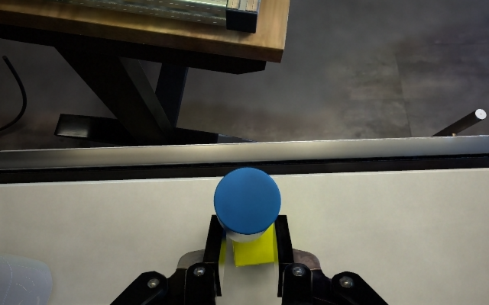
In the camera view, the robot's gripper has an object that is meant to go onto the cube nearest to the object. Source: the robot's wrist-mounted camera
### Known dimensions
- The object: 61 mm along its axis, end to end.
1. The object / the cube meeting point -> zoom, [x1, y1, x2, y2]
[150, 130, 310, 290]
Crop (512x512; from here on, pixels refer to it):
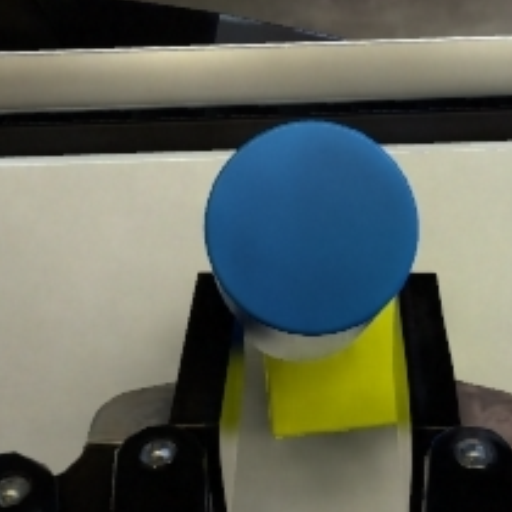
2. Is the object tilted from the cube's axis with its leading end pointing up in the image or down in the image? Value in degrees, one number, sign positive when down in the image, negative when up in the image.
1
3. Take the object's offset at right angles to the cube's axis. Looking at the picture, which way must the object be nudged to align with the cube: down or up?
Down
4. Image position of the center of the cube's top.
[338, 354]
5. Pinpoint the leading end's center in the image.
[301, 281]
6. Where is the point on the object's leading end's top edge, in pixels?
[301, 203]
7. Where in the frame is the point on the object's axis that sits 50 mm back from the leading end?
[313, 239]
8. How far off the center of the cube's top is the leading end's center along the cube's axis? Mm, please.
Hard to tell from nearly end-on: about 0 to 20 mm. A side view would help.
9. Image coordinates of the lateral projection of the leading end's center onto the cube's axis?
[339, 353]
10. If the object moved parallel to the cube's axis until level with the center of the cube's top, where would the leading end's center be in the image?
[300, 282]
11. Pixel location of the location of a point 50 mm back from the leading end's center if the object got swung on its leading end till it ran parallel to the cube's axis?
[313, 247]
